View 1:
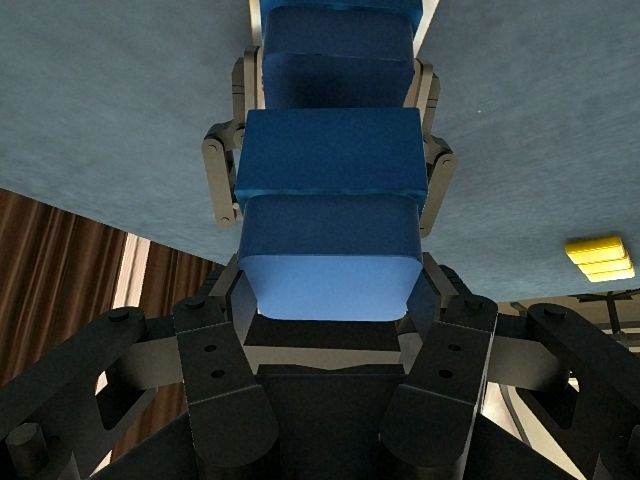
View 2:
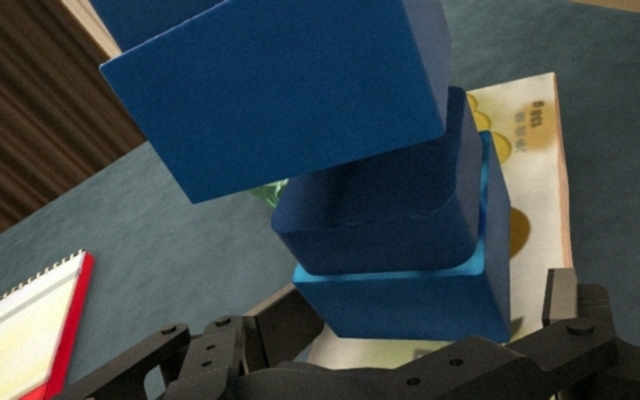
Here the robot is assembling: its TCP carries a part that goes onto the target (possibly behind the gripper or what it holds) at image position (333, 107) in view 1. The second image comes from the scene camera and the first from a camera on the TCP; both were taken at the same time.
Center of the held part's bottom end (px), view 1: (333, 165)
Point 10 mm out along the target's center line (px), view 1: (333, 127)
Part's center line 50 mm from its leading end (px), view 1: (331, 269)
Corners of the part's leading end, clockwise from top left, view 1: (246, 108), (420, 107), (399, 207), (271, 206)
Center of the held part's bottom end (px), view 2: (332, 113)
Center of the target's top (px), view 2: (367, 155)
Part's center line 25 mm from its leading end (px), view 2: (292, 25)
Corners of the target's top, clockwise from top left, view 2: (314, 120), (468, 79), (453, 212), (261, 234)
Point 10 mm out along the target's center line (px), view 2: (354, 130)
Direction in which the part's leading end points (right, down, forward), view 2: [0.41, 0.79, 0.45]
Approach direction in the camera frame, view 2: [0.45, 0.69, 0.57]
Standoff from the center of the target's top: 2.30 cm
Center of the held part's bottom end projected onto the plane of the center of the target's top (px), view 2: (365, 173)
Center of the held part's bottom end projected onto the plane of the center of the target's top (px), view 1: (334, 120)

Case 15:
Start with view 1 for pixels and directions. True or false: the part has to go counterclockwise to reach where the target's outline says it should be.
False.

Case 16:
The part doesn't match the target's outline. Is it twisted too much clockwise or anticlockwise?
anticlockwise

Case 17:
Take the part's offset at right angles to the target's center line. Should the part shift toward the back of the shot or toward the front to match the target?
Toward the front

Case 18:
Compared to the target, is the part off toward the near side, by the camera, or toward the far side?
Toward the far side, 9.1 mm.

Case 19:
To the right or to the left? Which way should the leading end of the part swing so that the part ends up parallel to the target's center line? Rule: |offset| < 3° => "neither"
neither

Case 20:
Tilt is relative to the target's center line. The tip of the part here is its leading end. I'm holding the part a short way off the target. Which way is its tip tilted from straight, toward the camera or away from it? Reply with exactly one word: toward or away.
away

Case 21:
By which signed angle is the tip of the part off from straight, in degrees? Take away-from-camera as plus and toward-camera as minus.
+9°

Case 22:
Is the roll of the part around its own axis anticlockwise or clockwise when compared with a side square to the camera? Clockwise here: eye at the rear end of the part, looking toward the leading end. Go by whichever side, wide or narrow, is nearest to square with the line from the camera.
Anticlockwise

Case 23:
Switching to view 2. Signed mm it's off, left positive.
3.2 mm
